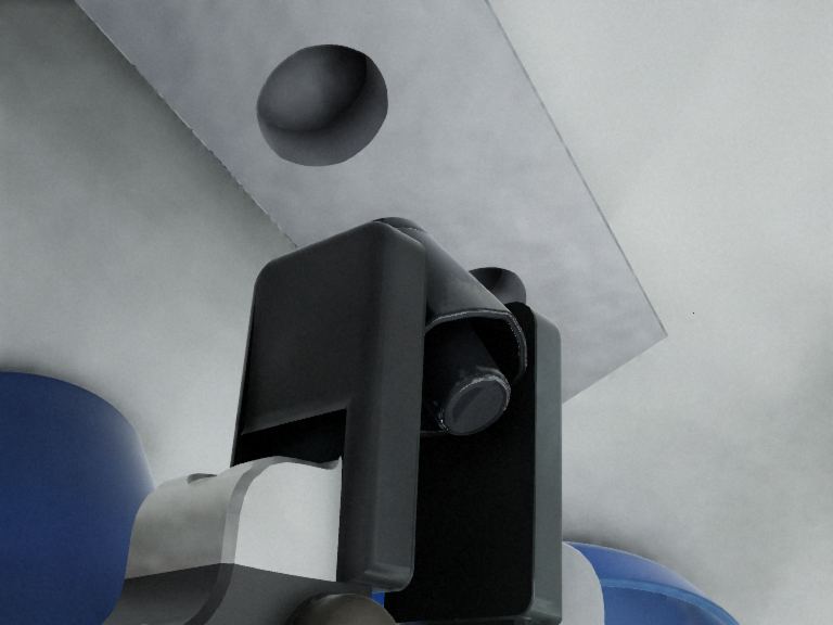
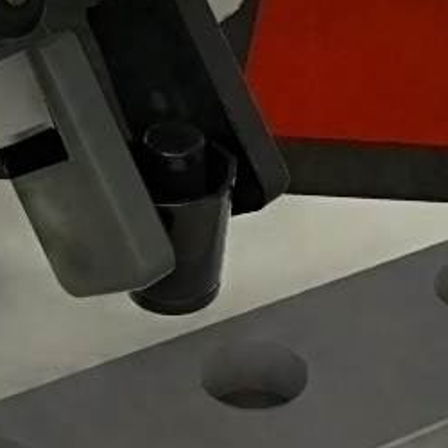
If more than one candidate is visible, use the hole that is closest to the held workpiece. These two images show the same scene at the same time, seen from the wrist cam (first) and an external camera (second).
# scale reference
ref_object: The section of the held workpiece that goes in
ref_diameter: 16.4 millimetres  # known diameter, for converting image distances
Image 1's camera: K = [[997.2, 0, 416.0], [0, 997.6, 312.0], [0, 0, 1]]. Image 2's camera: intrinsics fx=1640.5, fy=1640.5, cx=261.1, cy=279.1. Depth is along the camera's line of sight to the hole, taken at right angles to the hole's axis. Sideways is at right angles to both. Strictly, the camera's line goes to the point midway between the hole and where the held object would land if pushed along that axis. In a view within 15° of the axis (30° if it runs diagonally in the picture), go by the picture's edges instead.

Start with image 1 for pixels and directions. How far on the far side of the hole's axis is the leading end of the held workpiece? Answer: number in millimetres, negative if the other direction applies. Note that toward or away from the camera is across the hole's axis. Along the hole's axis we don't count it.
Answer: 13
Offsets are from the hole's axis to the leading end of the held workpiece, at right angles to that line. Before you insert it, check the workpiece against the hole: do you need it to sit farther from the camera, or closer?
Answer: Closer
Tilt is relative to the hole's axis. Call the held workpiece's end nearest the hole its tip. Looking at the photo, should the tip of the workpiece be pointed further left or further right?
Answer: It should be pointed further right.
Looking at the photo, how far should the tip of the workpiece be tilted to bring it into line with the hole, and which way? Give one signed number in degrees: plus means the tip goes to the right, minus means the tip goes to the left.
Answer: 5°
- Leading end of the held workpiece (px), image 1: (379, 265)
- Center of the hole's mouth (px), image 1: (323, 107)
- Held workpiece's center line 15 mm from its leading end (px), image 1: (426, 335)
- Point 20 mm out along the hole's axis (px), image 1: (364, 186)
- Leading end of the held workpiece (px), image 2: (172, 285)
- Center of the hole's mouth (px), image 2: (253, 374)
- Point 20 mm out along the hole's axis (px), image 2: (255, 273)
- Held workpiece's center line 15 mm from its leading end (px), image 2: (173, 208)
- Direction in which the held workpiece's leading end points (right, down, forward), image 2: [-0.04, 0.76, 0.64]
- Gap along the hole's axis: 19 mm
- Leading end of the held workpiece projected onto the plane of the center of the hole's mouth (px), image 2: (174, 382)
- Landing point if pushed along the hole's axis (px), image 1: (341, 187)
